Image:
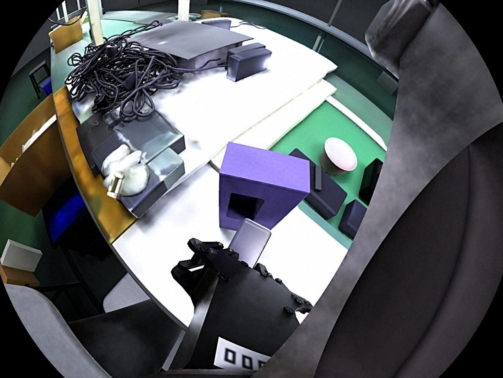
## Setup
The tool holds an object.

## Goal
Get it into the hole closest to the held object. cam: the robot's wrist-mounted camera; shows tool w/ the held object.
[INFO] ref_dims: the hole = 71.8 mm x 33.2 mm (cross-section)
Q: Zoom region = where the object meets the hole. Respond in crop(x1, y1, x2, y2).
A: crop(180, 120, 320, 260)
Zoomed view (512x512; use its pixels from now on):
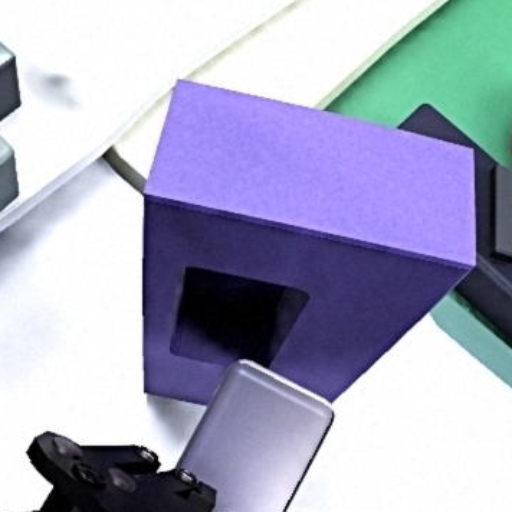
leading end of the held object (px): [278, 383]
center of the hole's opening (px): [229, 328]
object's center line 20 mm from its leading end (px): [245, 445]
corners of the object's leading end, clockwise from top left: [241, 354], [339, 405], [305, 403], [235, 366]
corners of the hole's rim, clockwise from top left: [179, 263], [313, 291], [264, 374], [168, 354]
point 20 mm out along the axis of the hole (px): [217, 394]
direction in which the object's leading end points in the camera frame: [0.46, -0.86, 0.22]
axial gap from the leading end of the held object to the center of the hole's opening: 13 mm
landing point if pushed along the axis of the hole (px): [285, 339]
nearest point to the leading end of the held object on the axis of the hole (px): [221, 372]

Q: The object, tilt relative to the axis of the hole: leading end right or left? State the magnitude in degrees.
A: 18° right

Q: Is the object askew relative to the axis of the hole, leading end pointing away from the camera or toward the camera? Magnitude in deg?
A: 14° toward

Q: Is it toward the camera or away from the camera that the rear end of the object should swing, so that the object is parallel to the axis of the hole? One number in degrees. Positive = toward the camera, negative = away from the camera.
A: 14

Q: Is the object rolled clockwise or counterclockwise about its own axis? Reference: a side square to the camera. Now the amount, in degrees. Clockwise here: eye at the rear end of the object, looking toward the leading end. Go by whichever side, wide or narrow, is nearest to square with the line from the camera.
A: 4° clockwise

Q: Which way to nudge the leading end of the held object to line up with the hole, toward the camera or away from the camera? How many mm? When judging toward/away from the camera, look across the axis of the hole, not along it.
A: 1 mm toward

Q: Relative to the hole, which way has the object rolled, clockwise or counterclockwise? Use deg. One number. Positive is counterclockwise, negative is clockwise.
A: 1
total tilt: 23°
